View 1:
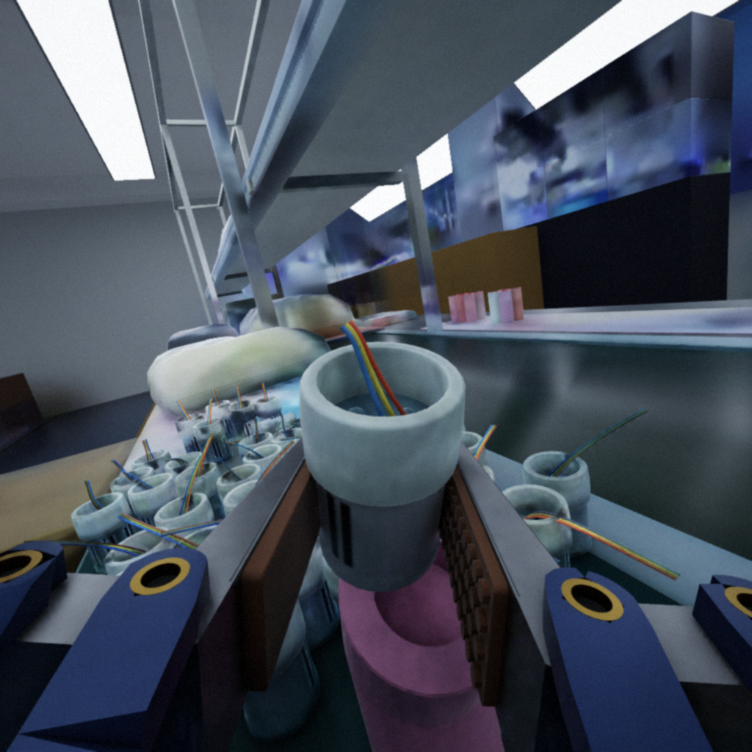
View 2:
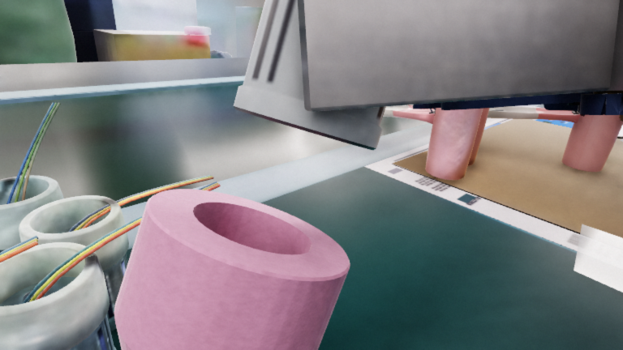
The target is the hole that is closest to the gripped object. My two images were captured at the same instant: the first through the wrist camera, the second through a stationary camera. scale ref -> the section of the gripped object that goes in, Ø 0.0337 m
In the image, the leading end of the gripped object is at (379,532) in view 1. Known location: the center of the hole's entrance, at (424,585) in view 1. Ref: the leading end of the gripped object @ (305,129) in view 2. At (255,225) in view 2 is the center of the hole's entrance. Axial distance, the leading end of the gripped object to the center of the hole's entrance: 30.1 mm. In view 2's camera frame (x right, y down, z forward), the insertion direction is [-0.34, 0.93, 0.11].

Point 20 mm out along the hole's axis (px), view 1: (429,552)
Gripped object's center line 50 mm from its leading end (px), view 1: (382,384)
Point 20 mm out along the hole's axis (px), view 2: (278,159)
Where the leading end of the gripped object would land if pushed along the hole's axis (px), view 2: (263,247)
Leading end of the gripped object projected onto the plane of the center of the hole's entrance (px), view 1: (378,585)
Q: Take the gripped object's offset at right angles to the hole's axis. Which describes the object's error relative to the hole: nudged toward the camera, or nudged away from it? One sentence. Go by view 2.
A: It's nudged toward the camera.
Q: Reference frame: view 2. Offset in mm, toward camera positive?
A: 14.8 mm
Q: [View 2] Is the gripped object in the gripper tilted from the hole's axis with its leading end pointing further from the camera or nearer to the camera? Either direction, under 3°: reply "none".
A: none
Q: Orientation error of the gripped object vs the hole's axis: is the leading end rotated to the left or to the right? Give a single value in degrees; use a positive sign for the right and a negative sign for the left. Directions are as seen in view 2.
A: 3
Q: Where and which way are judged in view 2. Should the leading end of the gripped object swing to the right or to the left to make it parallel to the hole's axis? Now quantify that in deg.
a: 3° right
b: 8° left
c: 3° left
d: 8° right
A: c
